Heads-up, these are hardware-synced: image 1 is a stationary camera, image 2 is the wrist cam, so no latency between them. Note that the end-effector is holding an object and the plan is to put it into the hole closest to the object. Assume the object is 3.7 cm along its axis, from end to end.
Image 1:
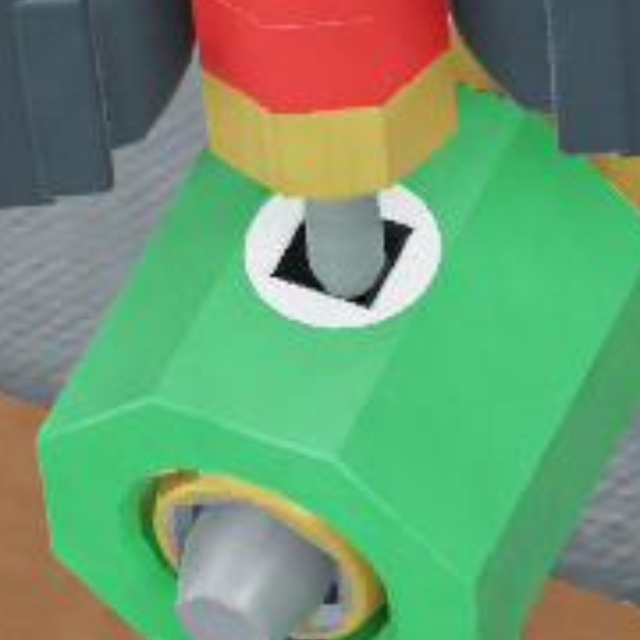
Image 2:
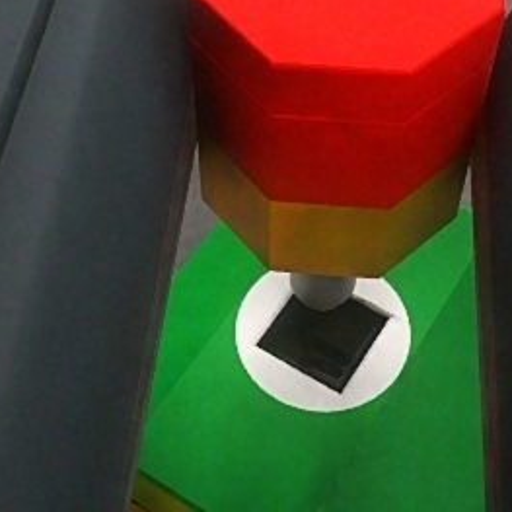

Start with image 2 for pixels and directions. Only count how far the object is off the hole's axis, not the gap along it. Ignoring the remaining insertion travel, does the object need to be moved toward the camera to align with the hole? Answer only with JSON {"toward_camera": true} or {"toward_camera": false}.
{"toward_camera": true}
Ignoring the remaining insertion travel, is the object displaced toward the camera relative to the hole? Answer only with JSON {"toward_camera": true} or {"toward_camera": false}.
{"toward_camera": false}
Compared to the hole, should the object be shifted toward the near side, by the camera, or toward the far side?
Toward the near side, 3.0 mm.
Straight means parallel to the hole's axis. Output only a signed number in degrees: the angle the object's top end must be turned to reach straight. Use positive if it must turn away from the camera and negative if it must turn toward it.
5
